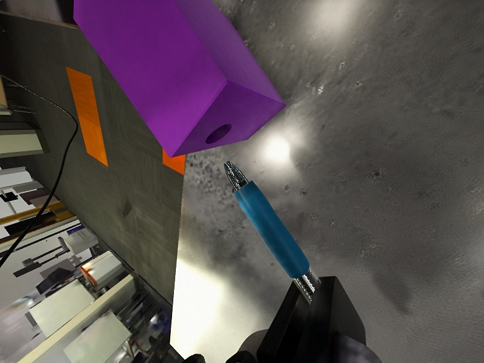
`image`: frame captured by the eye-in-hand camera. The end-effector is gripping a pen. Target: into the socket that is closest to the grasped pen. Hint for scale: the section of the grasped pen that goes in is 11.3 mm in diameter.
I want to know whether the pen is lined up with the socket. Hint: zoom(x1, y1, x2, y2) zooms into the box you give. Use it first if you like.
zoom(150, 70, 300, 220)
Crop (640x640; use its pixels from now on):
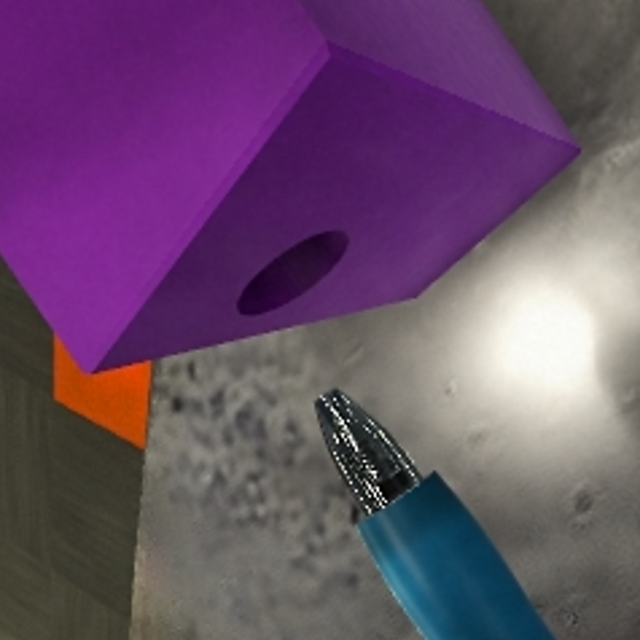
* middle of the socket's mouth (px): (294, 275)
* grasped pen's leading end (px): (325, 395)
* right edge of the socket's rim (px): (349, 237)
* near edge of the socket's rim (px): (282, 253)
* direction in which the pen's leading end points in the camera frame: [-0.56, -0.83, -0.01]

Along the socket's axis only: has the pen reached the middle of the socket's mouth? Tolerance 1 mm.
no
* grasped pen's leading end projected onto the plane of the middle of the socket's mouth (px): (255, 293)

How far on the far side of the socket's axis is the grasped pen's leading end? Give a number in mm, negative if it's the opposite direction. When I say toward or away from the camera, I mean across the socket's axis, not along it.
-2.1

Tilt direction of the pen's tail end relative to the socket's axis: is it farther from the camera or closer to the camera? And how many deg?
closer, 0.6 deg
